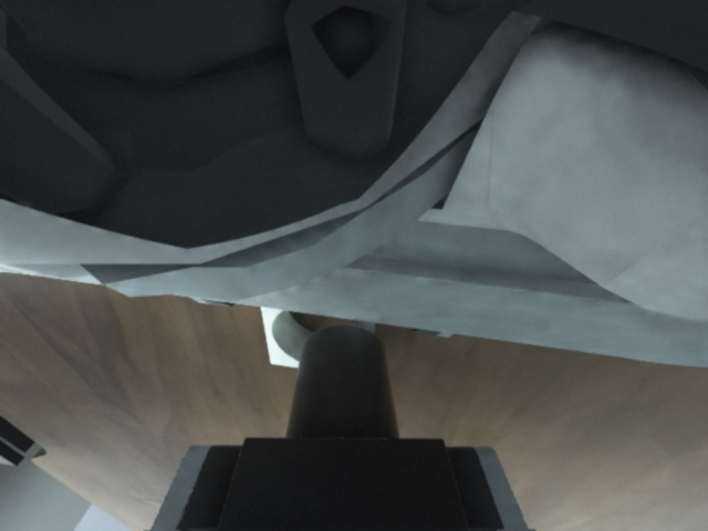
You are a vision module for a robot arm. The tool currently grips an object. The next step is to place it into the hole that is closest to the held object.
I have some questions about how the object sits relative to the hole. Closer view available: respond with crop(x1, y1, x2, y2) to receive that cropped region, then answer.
crop(180, 141, 570, 531)
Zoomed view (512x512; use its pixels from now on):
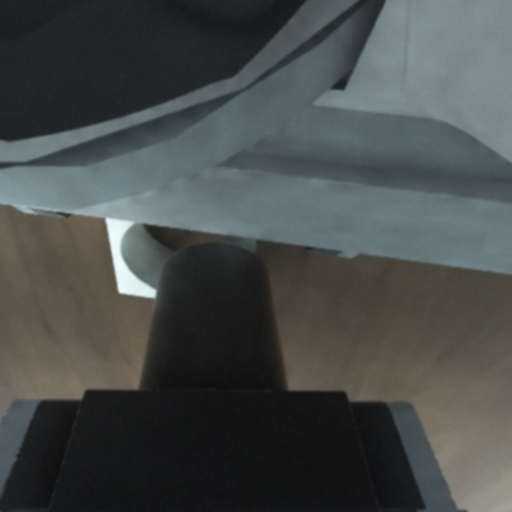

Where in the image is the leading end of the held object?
[215, 284]

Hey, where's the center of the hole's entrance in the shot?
[180, 260]

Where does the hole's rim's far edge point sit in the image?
[173, 296]

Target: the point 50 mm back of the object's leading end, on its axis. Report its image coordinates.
[212, 466]

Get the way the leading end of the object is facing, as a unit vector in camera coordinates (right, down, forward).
[-0.02, -0.49, 0.87]

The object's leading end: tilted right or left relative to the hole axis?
left

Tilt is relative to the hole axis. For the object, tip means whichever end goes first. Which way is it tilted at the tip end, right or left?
left

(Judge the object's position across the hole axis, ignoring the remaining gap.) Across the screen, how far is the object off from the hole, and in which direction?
12.6 mm to the right

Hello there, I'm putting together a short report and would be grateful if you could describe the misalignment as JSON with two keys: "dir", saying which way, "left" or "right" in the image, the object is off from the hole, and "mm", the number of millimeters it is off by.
{"dir": "right", "mm": 12.6}

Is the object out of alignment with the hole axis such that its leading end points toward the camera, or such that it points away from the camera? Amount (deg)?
away, 9°

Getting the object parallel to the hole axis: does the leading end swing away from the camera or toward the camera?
toward
